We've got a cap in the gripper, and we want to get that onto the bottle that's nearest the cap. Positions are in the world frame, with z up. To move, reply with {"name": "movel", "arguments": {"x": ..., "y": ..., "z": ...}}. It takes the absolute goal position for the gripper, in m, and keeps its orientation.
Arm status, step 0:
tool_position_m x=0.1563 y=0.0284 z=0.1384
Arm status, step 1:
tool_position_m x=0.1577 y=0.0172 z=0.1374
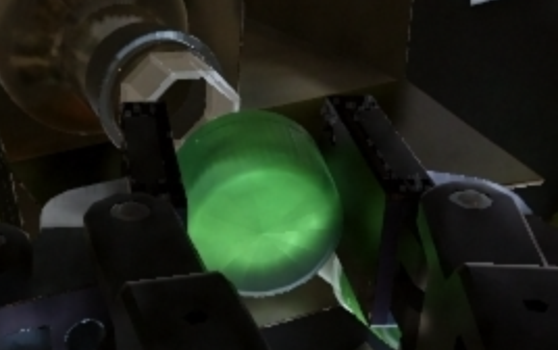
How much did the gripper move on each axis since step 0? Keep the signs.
x=0.0014 y=-0.0112 z=-0.0010

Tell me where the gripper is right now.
x=0.1577 y=0.0172 z=0.1374

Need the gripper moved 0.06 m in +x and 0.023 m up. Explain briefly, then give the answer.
Now at x=0.1577 y=0.0172 z=0.1374
Move by x=0.0600 y=0.0000 z=0.0230
x: 0.1577 + 0.0600 = 0.2177
y: 0.0172 + 0.0000 = 0.0172
z: 0.1374 + 0.0230 = 0.1604
Answer: {"name": "movel", "arguments": {"x": 0.2177, "y": 0.0172, "z": 0.1604}}
